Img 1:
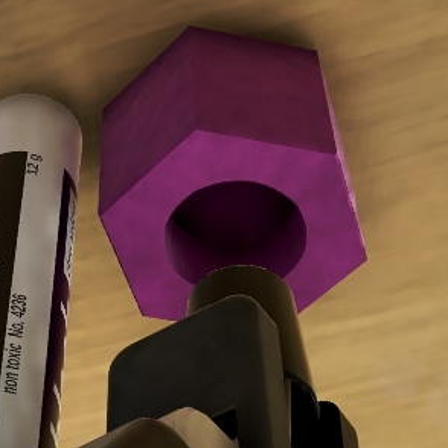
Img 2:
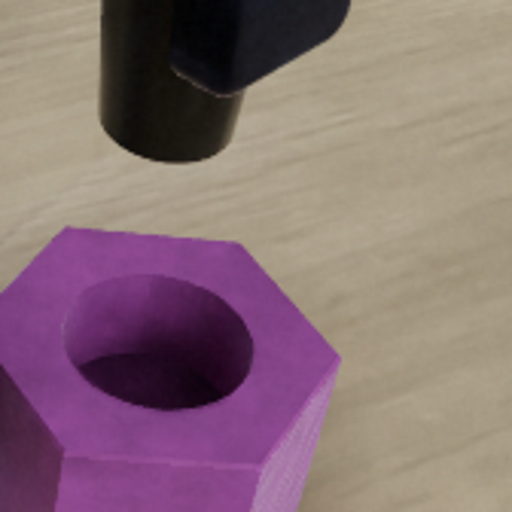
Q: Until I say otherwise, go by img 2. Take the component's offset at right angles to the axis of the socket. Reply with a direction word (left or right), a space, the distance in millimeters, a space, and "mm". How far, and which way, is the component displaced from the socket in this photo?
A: left 3.6 mm
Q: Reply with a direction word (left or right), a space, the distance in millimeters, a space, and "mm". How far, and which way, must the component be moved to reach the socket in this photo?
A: right 3.6 mm
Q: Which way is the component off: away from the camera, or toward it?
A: away
